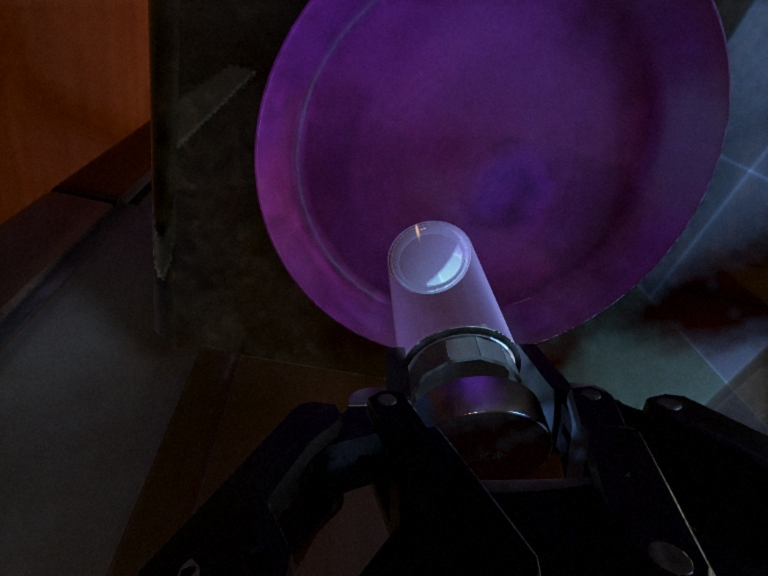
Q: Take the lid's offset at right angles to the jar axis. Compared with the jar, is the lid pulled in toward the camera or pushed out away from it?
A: Pushed out
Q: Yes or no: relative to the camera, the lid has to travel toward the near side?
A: Yes
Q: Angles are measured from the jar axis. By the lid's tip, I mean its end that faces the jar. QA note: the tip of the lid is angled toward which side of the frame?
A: Right
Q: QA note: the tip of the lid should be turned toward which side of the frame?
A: Left
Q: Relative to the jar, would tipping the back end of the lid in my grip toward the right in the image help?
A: Yes
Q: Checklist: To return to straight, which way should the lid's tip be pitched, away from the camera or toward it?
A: The tip should be pitched 2° away from the camera.
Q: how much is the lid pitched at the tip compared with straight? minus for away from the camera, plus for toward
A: +2°
